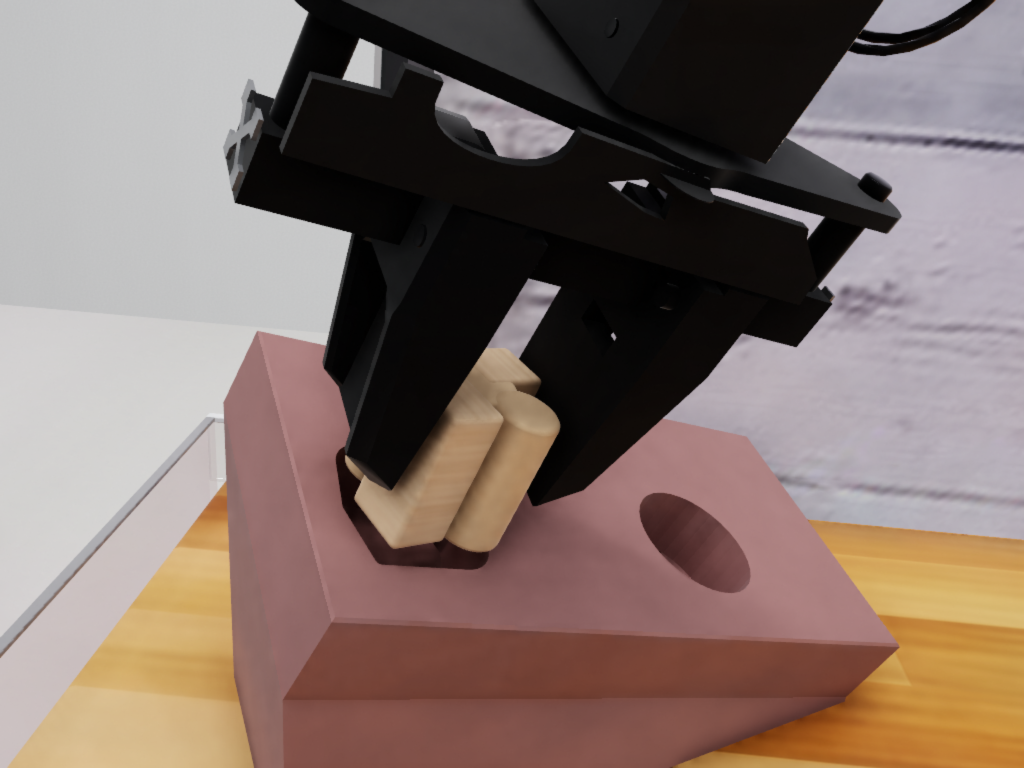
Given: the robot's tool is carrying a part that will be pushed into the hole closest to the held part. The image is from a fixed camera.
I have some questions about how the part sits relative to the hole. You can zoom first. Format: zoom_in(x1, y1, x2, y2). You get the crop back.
zoom_in(260, 370, 560, 670)
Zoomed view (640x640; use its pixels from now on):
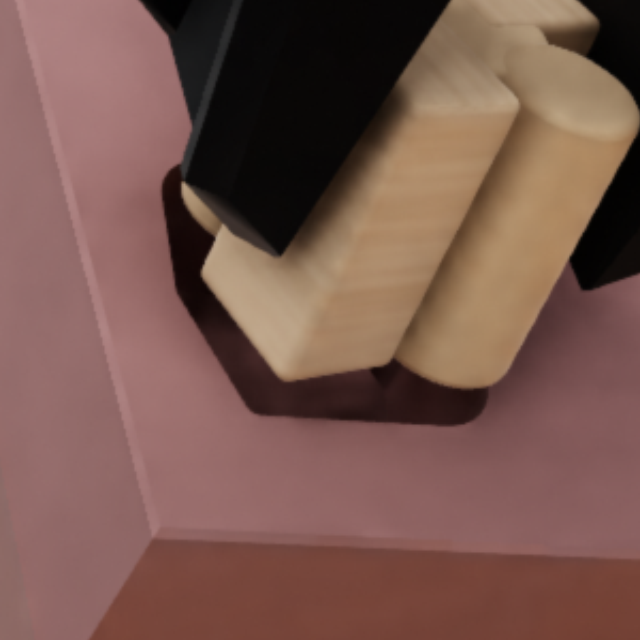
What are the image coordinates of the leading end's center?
(348, 279)
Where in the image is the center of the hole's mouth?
(332, 291)
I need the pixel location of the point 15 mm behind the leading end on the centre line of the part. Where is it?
(419, 135)
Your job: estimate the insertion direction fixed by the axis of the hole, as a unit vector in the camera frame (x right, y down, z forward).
[-0.48, 0.74, 0.46]
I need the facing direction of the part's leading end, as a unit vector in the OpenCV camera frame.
[-0.41, 0.81, 0.41]
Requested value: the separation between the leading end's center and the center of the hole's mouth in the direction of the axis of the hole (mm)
1.9
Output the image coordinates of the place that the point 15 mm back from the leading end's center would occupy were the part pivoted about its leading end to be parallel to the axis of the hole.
(432, 149)
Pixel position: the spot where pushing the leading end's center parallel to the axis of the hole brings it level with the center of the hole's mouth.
(338, 295)
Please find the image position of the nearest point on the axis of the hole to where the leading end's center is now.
(342, 275)
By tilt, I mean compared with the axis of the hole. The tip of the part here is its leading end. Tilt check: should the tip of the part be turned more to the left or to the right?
left
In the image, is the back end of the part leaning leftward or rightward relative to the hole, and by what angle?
Leftward, 5°
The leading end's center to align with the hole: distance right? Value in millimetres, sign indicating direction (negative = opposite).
-0.6
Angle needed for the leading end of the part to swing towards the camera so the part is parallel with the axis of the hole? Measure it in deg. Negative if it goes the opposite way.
-4
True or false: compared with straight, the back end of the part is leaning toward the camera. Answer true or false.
false
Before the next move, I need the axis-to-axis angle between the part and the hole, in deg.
7
